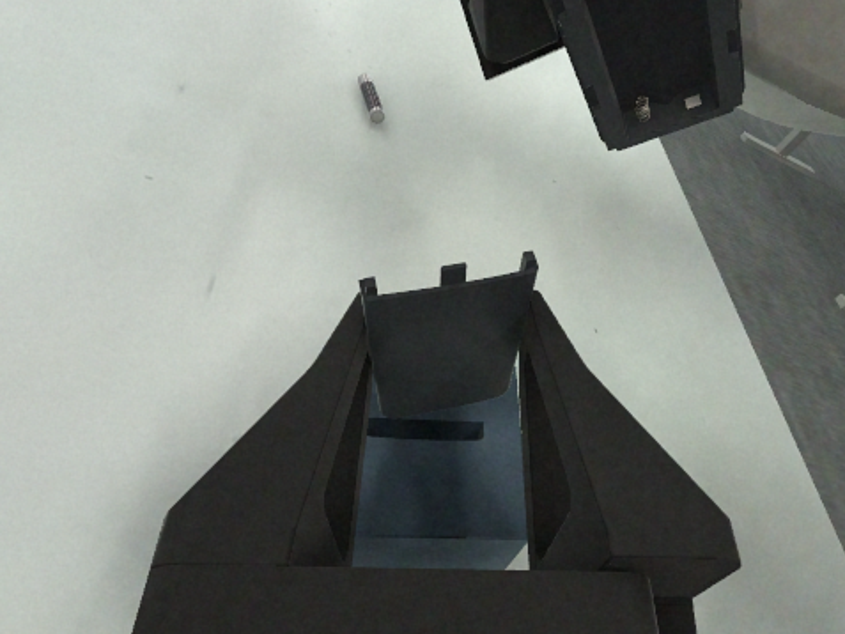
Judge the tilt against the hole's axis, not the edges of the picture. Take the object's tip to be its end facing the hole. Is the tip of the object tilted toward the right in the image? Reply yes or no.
yes
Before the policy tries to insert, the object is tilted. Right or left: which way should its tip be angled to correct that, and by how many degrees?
Left, 4 degrees
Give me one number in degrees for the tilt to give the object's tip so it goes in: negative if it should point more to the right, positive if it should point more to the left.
+4°
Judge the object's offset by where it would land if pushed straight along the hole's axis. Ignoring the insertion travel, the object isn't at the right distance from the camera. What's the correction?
Bring it closer to the camera.
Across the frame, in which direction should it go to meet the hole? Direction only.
left
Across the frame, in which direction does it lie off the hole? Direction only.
right
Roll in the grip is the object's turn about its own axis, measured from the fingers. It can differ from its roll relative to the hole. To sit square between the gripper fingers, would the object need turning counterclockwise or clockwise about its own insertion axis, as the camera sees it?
Clockwise
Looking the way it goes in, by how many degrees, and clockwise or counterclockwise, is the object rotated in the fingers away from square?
It's rotated 14° counterclockwise away from square.
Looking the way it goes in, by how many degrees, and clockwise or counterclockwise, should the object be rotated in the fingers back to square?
It should be rotated 14° clockwise back to square.
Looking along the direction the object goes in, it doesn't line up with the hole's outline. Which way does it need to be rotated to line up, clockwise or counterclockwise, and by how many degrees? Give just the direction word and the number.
clockwise 13
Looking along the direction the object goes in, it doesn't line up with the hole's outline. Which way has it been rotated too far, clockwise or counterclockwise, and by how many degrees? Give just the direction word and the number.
counterclockwise 13
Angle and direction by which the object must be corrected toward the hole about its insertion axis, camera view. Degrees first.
13° clockwise
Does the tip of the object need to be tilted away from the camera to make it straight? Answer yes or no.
no
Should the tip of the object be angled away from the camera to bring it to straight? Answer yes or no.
no
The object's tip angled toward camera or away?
away
